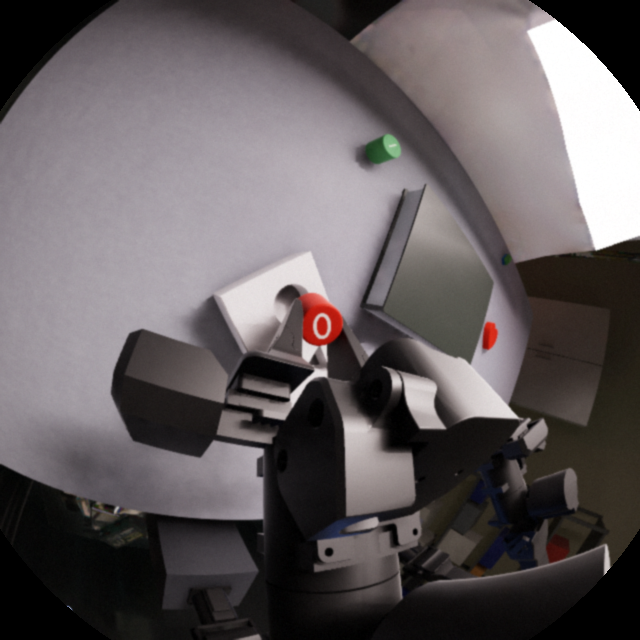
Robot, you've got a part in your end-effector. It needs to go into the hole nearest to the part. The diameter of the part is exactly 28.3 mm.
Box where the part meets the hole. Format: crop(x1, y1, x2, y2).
crop(240, 250, 350, 360)
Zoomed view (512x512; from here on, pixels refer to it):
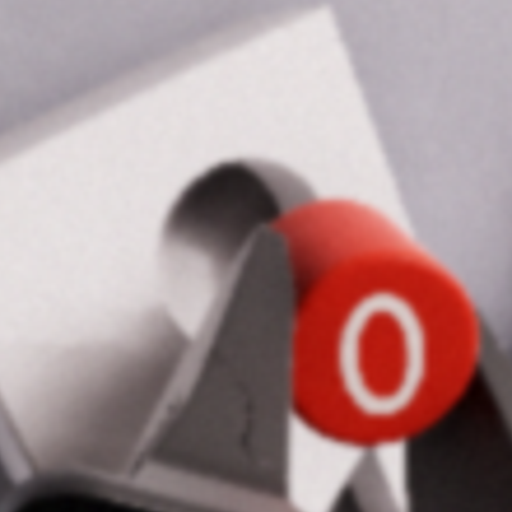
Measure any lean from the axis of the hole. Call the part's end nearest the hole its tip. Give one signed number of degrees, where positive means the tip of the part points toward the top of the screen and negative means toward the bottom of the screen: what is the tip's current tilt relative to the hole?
14.5
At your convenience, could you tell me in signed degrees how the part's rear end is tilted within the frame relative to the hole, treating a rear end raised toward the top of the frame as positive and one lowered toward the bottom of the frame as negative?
-14.5°
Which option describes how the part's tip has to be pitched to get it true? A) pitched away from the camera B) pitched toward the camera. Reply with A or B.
B
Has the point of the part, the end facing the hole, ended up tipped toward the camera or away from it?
Away from it
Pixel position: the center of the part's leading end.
[327, 285]
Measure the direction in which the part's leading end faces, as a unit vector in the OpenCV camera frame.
[-0.29, -0.36, 0.89]
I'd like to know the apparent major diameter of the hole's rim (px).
198 px
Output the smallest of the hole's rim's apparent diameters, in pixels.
175 px
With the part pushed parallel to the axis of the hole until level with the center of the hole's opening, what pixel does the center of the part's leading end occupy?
[284, 275]
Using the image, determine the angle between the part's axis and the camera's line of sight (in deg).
24.7 degrees
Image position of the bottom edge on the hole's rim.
[224, 353]
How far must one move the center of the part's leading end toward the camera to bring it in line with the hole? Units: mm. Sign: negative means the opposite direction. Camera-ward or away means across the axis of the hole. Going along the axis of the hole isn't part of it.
7.2
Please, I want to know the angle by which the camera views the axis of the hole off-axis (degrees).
27.5 degrees
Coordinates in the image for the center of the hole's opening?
[248, 257]
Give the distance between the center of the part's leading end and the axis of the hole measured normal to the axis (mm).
7.4 mm
